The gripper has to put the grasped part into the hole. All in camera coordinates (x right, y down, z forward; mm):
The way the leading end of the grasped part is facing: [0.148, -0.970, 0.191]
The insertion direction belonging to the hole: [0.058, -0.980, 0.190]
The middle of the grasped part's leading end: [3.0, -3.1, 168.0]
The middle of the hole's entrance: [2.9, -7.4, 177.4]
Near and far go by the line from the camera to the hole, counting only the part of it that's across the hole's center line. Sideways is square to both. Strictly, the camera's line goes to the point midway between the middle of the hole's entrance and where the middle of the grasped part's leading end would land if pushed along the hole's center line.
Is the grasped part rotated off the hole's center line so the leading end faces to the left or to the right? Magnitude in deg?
5.2° right
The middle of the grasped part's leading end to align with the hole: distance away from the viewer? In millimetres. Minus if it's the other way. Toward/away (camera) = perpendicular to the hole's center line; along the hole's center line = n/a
8.3
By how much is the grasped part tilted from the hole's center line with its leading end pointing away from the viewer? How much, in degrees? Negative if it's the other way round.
0.2
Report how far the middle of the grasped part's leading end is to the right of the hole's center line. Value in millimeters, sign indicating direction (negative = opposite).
0.5
